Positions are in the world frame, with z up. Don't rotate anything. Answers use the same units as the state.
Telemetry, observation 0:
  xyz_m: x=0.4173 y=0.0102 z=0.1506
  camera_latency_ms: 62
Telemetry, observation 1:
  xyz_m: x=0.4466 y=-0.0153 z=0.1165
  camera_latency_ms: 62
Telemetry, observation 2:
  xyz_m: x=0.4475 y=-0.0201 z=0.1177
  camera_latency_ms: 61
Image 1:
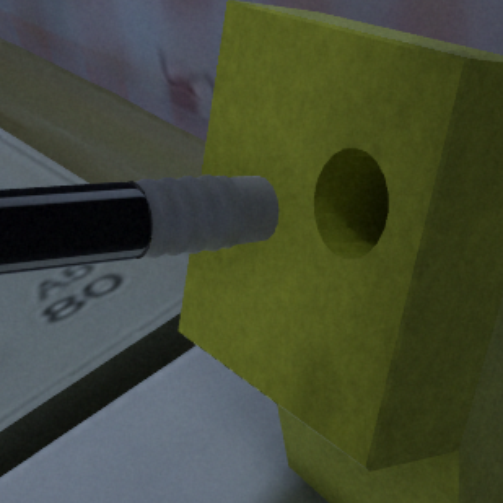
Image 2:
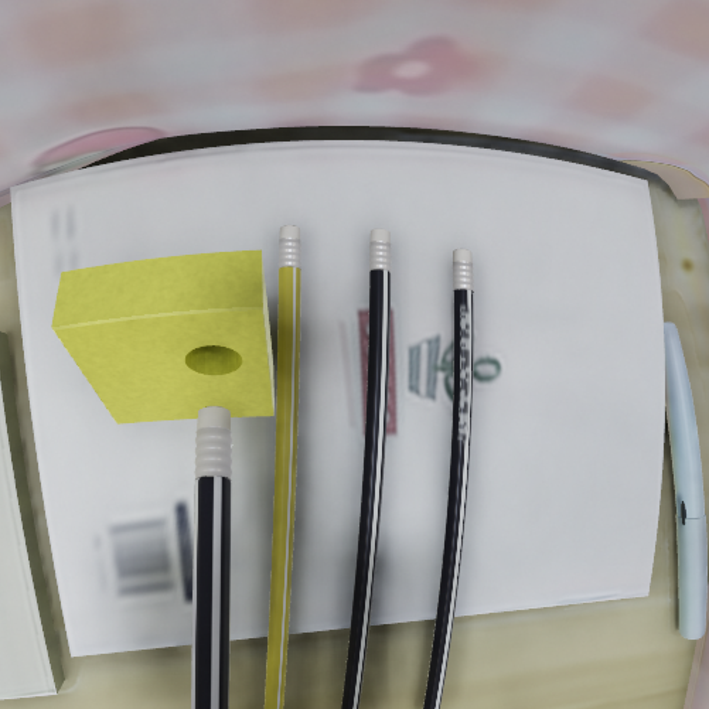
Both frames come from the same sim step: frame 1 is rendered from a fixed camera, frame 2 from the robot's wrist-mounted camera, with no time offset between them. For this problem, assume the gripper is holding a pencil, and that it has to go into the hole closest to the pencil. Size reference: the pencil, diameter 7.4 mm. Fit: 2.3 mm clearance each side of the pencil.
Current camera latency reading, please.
61 ms
